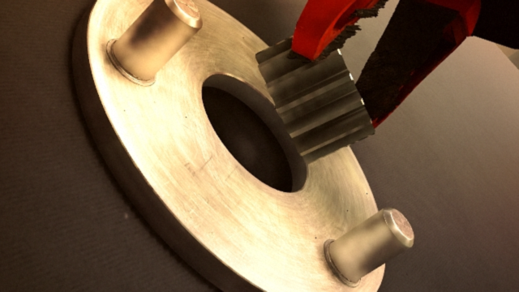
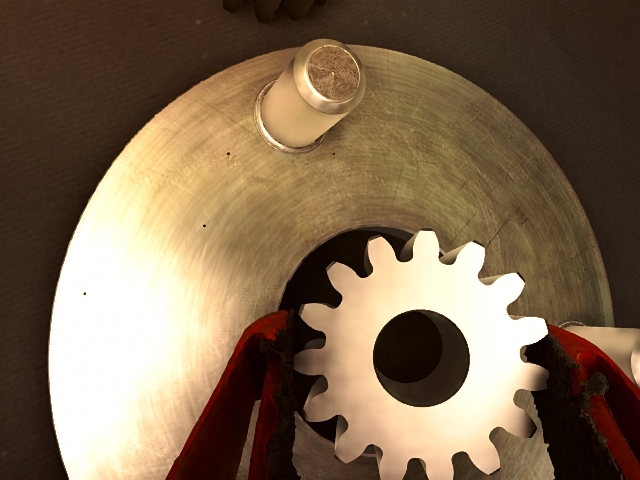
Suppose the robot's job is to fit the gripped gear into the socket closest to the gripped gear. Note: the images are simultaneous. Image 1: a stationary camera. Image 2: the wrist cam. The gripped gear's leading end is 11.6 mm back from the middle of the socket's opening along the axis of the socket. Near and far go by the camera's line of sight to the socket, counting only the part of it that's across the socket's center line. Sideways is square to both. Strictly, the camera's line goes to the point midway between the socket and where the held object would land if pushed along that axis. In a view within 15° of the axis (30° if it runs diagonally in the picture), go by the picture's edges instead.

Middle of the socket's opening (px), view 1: [257, 130]
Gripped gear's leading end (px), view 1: [281, 109]
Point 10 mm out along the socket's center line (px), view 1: [278, 113]
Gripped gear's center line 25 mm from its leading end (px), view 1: [348, 77]
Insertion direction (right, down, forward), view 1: [-0.69, 0.57, 0.45]
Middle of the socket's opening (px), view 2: [383, 337]
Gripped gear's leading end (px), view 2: [405, 345]
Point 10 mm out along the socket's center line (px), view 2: [405, 339]
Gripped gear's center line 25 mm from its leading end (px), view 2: [421, 357]
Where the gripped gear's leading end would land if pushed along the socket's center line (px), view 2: [380, 342]
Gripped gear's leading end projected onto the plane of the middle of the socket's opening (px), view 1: [258, 128]
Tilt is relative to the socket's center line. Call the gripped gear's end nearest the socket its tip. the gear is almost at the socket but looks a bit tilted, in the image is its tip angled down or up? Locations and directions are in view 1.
its tip is angled up.
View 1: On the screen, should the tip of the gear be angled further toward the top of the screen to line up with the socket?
No
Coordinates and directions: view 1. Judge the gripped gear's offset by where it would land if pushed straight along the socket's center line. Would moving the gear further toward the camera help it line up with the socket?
Yes
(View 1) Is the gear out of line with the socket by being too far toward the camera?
No
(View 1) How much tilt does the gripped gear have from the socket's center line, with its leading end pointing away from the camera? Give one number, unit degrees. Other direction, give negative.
-18
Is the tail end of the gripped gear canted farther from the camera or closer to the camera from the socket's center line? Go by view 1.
Farther
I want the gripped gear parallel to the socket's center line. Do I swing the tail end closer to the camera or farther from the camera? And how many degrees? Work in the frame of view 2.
Farther, 23 degrees
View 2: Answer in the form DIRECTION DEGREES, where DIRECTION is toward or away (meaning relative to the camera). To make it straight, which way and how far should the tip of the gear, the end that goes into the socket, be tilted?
toward 23
